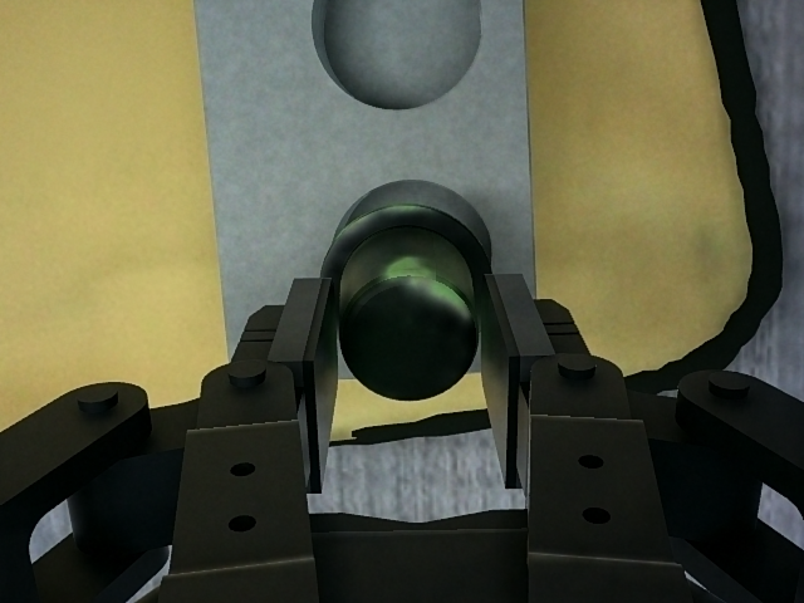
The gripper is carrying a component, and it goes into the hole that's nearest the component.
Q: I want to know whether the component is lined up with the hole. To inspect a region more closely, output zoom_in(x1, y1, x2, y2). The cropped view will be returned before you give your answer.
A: zoom_in(280, 70, 640, 430)
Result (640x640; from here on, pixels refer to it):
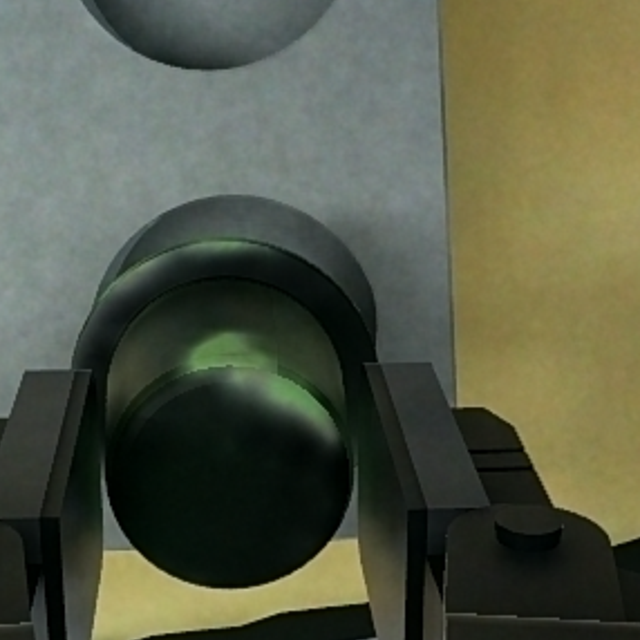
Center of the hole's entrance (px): (234, 342)
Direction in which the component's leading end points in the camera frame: [-0.01, -0.32, 0.95]
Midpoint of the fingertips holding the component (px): (230, 480)

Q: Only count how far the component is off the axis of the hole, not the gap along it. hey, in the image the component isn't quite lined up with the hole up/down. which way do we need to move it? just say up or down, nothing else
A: up

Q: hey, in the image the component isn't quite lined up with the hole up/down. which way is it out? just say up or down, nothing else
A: down
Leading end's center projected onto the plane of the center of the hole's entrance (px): (235, 361)
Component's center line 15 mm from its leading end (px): (227, 433)
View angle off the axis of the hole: 8 degrees

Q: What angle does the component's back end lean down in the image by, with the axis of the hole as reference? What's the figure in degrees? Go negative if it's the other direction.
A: +10

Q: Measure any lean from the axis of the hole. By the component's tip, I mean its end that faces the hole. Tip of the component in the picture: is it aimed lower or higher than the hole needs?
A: higher

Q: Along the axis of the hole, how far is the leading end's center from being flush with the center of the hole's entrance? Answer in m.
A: Unclear when looking along the axis: roughly 0.017 to 0.038 m. A side view would help.
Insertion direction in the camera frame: [0.07, -0.16, 0.98]
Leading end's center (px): (224, 387)
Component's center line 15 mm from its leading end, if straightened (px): (215, 409)
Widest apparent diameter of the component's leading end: 309 px
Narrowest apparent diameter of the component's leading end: 292 px

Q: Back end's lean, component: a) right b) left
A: a

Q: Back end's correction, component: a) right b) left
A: b
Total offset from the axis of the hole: 0.002 m
